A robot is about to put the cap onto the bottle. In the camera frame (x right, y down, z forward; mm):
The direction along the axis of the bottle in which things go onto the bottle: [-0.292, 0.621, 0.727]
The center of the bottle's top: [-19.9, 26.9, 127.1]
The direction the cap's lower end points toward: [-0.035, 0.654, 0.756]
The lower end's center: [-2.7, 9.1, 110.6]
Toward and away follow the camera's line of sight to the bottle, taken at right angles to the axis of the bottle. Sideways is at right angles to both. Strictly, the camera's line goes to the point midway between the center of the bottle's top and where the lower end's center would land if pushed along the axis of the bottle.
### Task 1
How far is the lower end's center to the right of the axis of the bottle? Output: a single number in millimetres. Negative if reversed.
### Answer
+8.2
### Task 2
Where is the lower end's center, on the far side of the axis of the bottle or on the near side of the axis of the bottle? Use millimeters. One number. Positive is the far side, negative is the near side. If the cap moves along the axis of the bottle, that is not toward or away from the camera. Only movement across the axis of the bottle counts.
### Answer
+5.4
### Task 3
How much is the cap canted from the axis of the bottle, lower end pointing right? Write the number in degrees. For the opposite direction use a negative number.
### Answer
+14
